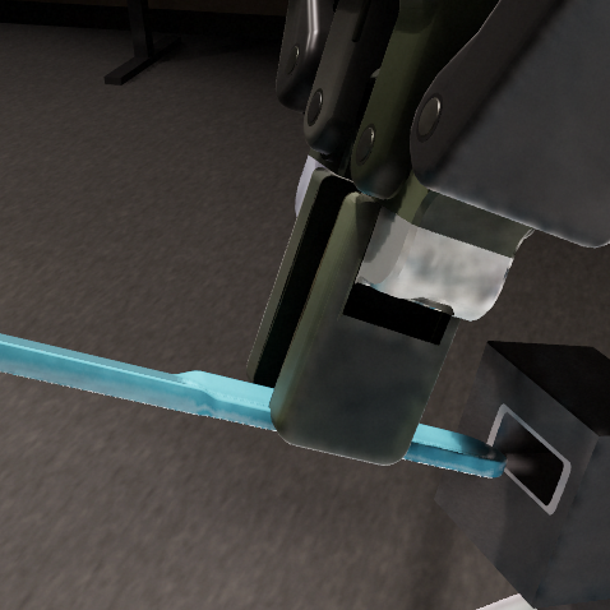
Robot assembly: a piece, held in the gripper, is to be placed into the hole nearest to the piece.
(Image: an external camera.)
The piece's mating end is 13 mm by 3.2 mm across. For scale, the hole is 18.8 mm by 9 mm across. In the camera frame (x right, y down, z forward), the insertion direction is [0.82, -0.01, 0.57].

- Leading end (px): (500,461)
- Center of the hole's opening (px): (526,458)
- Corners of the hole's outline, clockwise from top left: (505,409), (565,464), (548,508), (489,452)
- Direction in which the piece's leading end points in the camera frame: [0.85, 0.19, 0.50]
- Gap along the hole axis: 4.5 mm
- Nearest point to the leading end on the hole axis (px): (506,458)
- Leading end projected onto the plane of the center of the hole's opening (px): (520,460)
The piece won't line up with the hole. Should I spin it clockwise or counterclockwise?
Spin it 7° clockwise.
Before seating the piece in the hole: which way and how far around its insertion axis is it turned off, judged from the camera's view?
counterclockwise 7°
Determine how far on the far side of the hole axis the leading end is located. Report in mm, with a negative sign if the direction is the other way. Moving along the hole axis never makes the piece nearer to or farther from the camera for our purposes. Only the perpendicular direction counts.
1.6
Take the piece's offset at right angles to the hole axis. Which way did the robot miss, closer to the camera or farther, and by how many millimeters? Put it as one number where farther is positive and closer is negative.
+1.6 mm
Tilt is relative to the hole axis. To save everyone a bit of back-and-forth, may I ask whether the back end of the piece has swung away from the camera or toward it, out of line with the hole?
Away
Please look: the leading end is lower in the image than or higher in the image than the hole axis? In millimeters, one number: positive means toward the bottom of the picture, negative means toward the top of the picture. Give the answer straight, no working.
0.5
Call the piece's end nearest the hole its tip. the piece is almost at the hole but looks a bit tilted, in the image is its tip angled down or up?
its tip is angled down.
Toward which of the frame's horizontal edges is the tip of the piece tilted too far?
Toward the bottom edge
